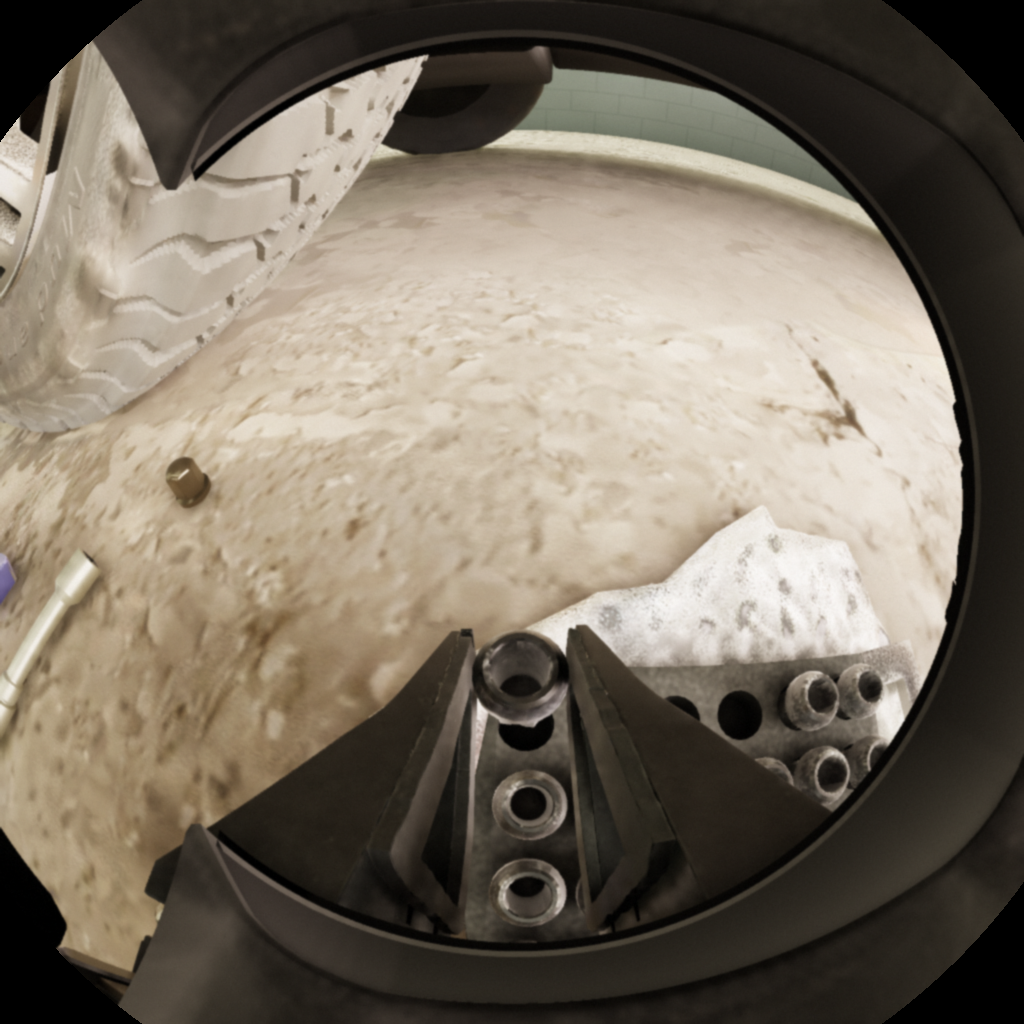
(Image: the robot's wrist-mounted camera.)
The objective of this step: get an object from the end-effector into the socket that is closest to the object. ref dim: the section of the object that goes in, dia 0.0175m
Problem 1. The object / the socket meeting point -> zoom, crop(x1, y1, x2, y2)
crop(430, 620, 590, 780)
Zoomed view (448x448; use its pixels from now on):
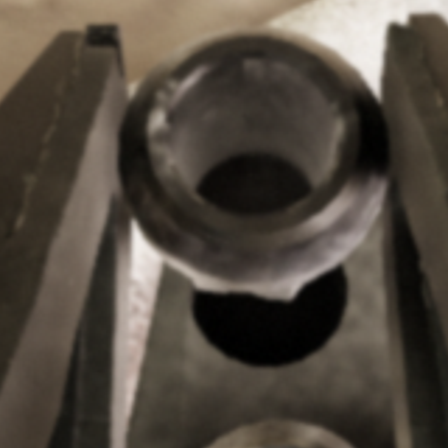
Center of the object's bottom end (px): (254, 221)
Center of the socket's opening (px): (268, 291)
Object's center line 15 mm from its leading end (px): (253, 179)
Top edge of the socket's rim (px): (267, 216)
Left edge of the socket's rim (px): (188, 291)
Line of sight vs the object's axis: 14 degrees
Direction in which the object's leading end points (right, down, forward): [0.02, 0.62, 0.78]
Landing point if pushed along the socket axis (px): (250, 272)

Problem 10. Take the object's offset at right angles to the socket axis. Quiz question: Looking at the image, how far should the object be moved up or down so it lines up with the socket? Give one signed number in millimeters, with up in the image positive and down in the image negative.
-2 mm

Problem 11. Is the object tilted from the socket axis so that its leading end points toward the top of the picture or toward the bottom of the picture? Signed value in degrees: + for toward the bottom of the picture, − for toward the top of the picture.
1
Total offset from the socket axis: 3 mm
